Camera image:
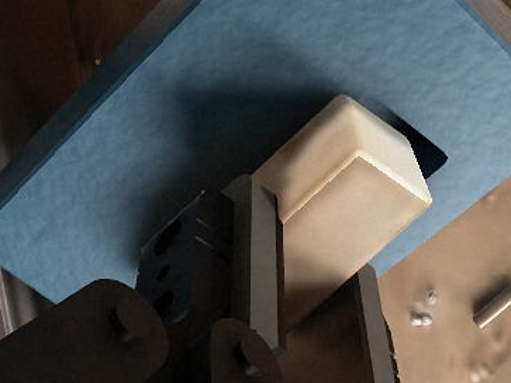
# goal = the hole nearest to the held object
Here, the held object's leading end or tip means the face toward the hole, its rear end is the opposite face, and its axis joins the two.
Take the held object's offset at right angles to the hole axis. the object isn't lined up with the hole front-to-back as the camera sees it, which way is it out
forward, toward the camera
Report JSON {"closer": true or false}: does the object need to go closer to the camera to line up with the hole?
{"closer": false}
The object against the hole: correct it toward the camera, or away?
away
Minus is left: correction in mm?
4.9 mm
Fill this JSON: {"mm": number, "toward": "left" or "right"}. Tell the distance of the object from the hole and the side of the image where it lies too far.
{"mm": 4.9, "toward": "left"}
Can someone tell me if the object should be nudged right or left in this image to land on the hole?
It should be nudged right.
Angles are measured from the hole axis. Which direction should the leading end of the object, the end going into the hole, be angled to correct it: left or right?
right
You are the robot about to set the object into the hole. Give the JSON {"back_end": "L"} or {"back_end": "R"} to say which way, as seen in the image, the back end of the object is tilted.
{"back_end": "R"}
